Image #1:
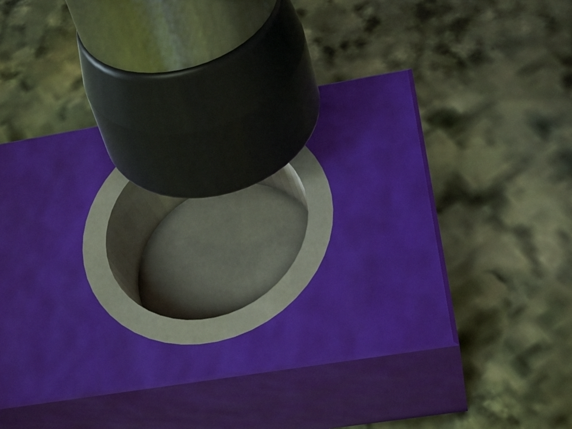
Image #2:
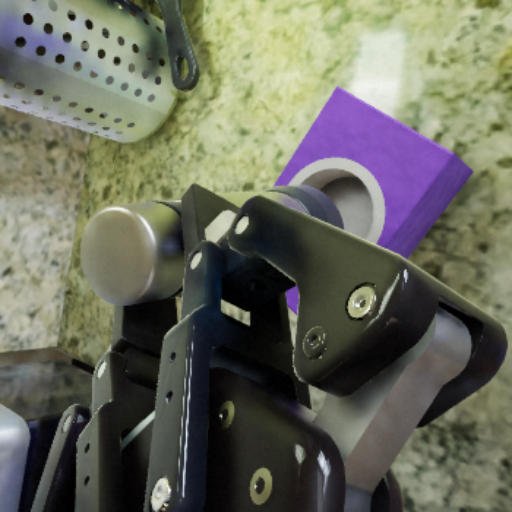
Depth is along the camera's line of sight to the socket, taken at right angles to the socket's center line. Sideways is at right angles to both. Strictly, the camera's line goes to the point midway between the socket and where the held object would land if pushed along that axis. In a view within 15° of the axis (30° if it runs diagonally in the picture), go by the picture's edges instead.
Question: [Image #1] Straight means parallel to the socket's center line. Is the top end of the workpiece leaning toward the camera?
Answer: No
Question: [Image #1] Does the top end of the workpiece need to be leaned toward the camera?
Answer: Yes
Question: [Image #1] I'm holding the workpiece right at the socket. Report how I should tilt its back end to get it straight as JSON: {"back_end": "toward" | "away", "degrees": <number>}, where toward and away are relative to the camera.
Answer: {"back_end": "toward", "degrees": 8}
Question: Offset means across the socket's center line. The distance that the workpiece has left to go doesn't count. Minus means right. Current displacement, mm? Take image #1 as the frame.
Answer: -13.9 mm
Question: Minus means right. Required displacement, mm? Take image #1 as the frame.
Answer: 13.9 mm
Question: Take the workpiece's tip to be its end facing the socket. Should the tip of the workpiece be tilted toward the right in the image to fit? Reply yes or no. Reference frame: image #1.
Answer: yes
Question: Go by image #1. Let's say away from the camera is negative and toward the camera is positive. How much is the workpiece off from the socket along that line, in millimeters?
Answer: -2.9 mm
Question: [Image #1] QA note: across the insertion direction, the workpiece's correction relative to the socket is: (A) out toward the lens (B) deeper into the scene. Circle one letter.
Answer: A
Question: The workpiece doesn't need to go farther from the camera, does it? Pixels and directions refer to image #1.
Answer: No, it doesn't.
